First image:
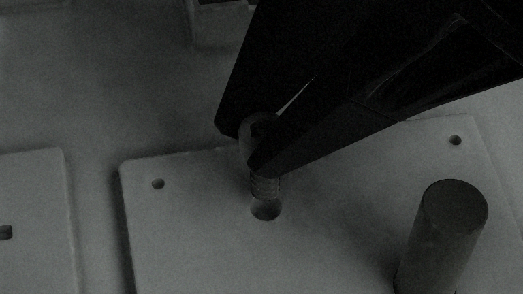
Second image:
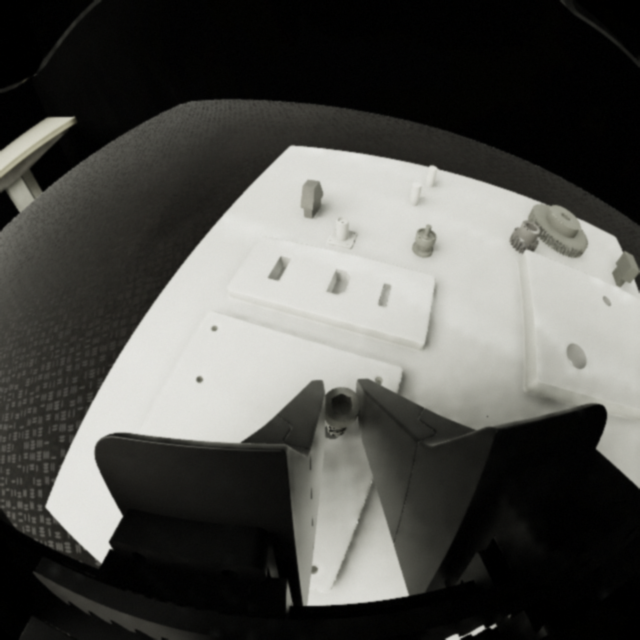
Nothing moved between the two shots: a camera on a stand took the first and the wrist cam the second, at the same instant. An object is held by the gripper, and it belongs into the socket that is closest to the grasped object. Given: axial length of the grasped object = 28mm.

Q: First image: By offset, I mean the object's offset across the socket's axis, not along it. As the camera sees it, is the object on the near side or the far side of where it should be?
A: the far side

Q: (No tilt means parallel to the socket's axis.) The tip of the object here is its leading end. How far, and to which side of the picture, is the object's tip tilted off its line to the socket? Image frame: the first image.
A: 4° to the right
